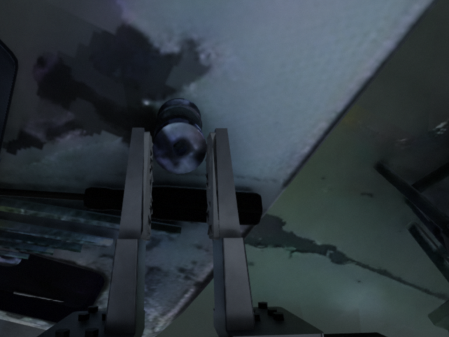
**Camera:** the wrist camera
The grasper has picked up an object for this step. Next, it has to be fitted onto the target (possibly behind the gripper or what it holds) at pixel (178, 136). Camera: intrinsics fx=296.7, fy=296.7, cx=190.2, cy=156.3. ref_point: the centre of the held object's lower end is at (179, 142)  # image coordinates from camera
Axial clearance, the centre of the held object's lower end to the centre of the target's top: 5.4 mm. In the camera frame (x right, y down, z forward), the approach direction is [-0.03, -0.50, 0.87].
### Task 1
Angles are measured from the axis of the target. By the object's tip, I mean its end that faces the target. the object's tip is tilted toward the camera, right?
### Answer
no
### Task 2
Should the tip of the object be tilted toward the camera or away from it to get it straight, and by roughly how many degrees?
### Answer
Toward the camera, 11°
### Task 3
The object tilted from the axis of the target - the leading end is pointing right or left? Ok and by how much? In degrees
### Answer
1° left
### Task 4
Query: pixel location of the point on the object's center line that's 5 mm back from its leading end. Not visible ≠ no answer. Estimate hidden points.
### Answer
(179, 146)
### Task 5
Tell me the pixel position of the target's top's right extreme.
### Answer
(202, 136)
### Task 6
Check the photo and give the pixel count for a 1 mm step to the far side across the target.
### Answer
2.0
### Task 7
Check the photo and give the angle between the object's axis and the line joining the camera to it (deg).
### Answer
16
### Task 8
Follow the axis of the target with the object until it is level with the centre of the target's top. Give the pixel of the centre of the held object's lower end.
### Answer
(179, 137)
